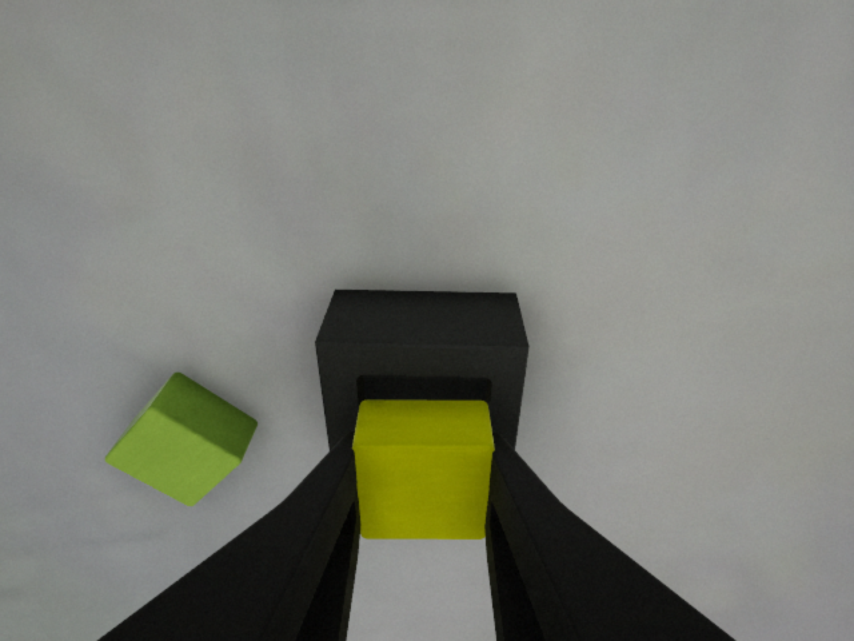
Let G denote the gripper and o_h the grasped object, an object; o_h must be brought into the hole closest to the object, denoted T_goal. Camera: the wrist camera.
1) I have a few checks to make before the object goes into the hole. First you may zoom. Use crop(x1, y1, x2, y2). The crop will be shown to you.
crop(340, 220, 630, 510)
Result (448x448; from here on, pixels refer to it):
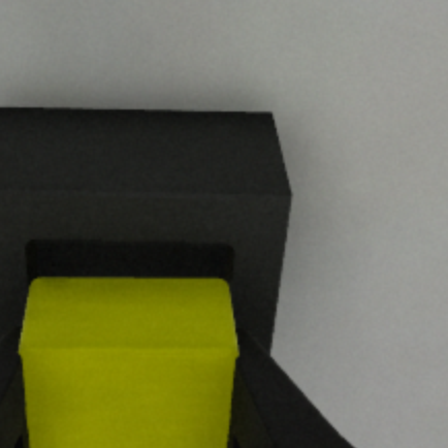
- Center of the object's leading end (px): (129, 348)
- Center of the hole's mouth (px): (129, 319)
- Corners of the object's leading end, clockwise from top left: (29, 274), (229, 275), (217, 413), (41, 412)
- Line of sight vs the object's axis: 45°
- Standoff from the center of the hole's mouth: 4 mm
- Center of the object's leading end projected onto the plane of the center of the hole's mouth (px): (130, 330)
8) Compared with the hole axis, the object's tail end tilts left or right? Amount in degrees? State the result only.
2° right
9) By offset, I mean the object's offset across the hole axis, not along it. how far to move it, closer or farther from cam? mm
closer, 2 mm
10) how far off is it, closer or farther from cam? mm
farther, 2 mm
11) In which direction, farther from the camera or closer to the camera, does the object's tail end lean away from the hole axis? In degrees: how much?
1° closer
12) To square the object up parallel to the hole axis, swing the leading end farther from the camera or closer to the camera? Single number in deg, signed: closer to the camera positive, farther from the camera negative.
1
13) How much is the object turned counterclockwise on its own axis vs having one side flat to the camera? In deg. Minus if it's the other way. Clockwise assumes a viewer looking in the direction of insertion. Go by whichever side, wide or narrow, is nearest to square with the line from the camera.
1
